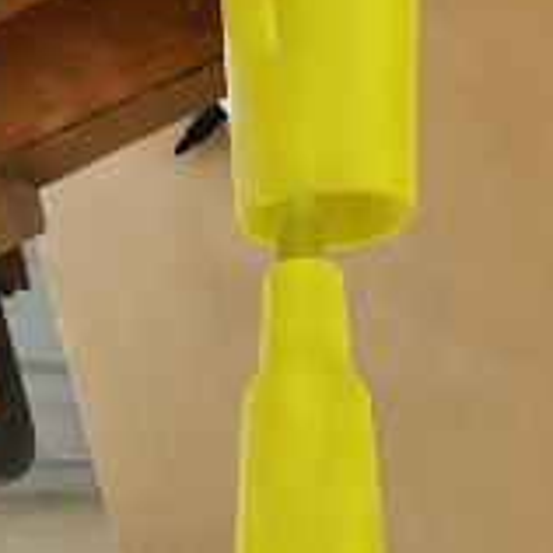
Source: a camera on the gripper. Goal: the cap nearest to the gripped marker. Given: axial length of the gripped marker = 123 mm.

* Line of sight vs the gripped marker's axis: 58°

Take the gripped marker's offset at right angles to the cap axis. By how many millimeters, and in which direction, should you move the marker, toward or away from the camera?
9.0 mm away from the camera

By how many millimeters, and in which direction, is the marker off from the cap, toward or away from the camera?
9.0 mm toward the camera
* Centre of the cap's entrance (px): (324, 221)
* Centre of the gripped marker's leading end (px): (300, 187)

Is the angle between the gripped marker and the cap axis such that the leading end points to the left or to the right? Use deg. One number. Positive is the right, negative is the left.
0
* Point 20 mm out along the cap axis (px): (332, 503)
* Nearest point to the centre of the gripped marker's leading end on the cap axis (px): (325, 232)
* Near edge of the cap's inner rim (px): (324, 192)
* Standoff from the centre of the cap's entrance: 0.7 mm
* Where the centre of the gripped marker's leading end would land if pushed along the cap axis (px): (300, 174)
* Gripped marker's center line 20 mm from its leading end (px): (308, 495)

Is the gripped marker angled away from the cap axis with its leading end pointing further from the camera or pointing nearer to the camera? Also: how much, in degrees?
Further, 14°
